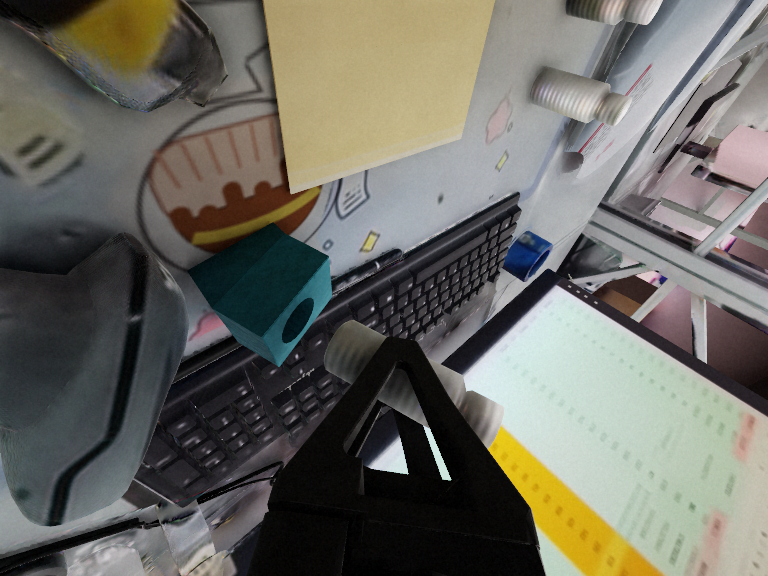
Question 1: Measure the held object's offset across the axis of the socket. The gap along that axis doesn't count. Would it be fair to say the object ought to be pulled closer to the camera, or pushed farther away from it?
pushed

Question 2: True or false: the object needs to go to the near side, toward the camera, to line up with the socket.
False

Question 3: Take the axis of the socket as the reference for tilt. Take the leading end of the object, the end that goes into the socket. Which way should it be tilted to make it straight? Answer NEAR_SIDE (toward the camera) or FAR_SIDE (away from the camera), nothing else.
NEAR_SIDE

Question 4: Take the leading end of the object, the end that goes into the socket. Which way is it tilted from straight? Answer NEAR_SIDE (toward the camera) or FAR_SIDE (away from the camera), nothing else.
FAR_SIDE

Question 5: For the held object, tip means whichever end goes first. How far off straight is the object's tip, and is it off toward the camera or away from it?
4.8°, away from the camera
